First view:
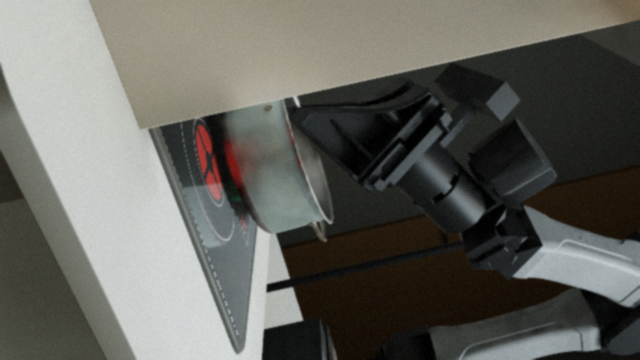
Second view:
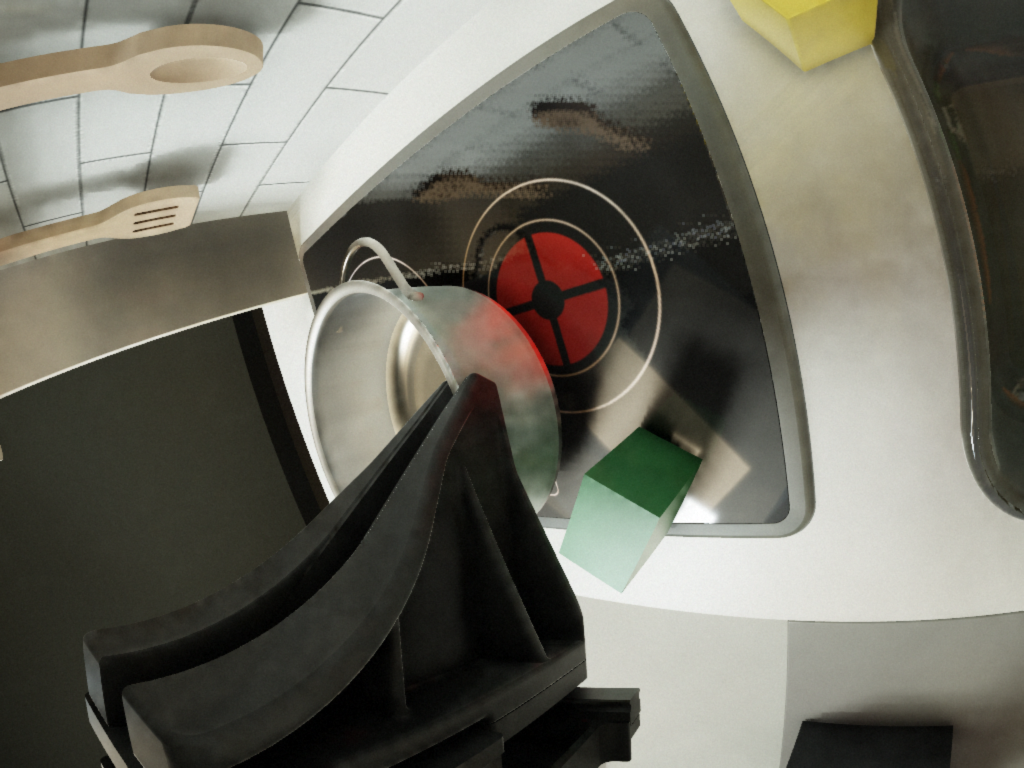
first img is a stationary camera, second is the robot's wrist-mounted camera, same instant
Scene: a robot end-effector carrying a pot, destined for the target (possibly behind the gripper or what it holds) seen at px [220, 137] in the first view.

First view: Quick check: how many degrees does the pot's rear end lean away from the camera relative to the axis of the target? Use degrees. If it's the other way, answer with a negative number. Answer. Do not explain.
-3
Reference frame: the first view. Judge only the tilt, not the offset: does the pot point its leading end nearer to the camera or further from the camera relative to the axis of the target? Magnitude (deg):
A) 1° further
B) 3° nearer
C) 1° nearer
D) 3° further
D
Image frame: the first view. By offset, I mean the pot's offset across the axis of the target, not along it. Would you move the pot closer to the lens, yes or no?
Yes
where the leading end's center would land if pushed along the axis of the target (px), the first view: (233, 171)
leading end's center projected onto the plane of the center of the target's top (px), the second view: (484, 402)
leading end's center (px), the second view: (470, 409)
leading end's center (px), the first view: (244, 168)
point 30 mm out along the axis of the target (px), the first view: (258, 127)
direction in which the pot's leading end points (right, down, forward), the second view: [0.67, -0.21, 0.71]
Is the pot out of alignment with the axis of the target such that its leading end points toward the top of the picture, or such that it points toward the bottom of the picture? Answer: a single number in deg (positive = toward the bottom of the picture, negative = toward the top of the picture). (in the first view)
5
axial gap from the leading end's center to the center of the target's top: 0.0090 m
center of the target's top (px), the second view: (456, 339)
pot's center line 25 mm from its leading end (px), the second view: (426, 424)
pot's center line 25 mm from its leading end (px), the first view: (274, 158)
